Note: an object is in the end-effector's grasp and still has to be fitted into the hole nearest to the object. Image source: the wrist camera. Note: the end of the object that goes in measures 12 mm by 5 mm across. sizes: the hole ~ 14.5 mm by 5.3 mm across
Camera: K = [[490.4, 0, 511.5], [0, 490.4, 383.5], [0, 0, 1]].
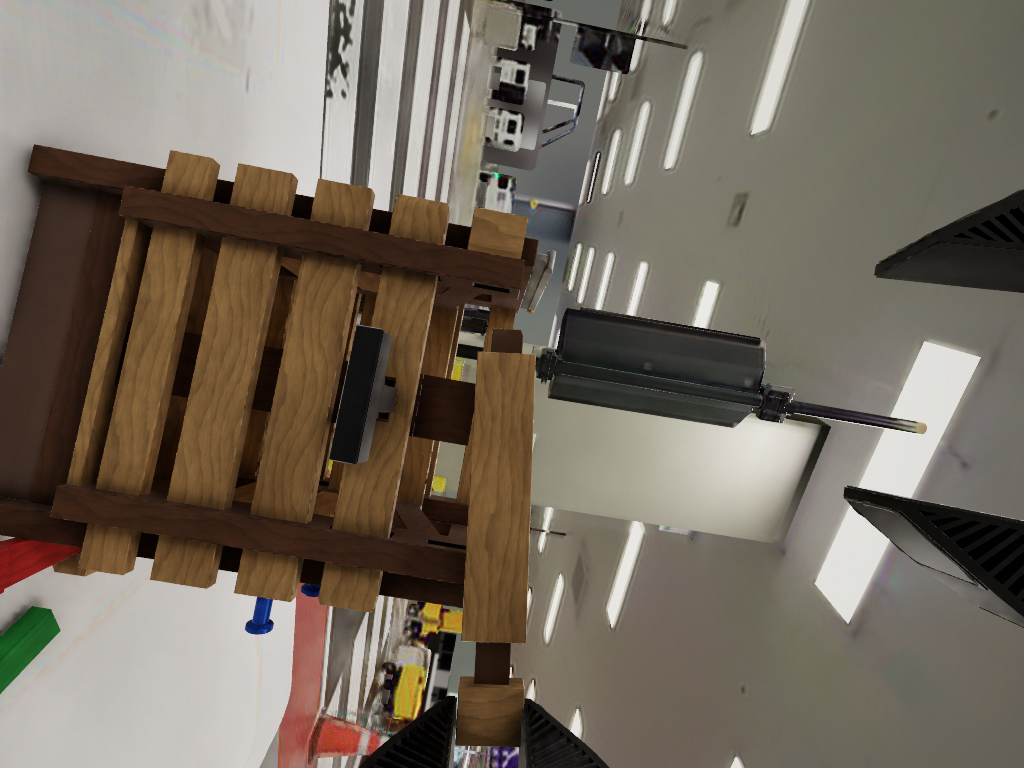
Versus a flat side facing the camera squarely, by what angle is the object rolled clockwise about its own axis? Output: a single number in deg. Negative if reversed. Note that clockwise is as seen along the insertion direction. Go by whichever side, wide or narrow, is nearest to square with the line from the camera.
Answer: 1

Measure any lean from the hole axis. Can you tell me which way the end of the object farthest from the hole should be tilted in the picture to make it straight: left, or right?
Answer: Left

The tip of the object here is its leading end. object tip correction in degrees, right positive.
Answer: 7

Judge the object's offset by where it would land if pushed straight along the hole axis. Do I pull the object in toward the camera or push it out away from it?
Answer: Push it out away from the camera, 9.8 mm.

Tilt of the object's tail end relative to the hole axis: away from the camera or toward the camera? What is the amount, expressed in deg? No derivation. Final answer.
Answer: toward, 8 degrees

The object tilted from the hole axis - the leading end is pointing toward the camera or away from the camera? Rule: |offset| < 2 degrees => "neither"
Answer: away

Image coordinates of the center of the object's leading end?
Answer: (507, 330)

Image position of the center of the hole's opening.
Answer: (491, 288)

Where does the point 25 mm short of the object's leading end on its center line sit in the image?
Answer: (504, 393)

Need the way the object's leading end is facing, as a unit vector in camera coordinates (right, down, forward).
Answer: [0.04, -0.98, 0.19]

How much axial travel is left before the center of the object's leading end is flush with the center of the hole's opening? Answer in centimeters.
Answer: 1.75 cm

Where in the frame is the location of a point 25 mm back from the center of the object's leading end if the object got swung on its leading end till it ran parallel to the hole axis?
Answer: (496, 393)

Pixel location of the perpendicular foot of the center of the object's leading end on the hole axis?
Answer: (483, 329)

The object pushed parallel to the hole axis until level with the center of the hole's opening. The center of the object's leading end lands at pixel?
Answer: (515, 286)
